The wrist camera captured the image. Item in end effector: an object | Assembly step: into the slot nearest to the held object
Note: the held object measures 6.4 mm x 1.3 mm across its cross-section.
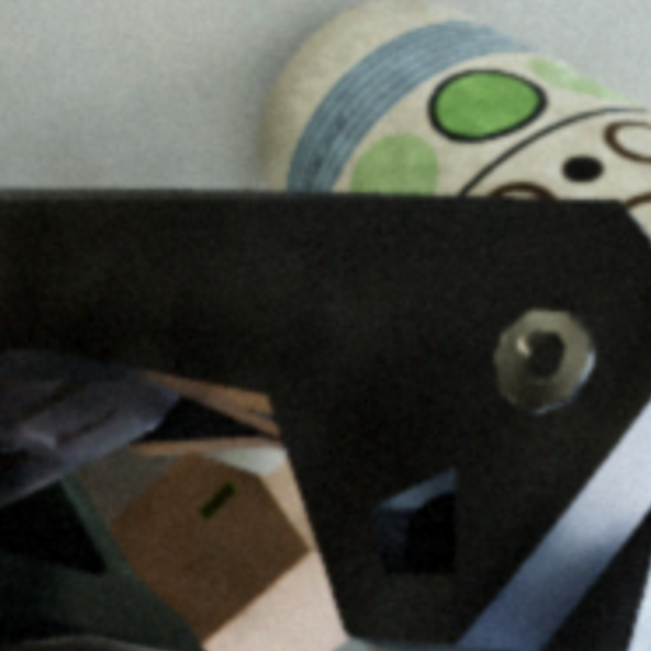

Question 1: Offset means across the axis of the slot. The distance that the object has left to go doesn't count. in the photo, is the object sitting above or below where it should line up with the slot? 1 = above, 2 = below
1
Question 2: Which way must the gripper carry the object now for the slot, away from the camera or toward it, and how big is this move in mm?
Away from the camera, 10 mm.
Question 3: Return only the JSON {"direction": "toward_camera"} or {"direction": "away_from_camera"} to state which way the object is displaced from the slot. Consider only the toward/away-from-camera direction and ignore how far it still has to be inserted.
{"direction": "toward_camera"}
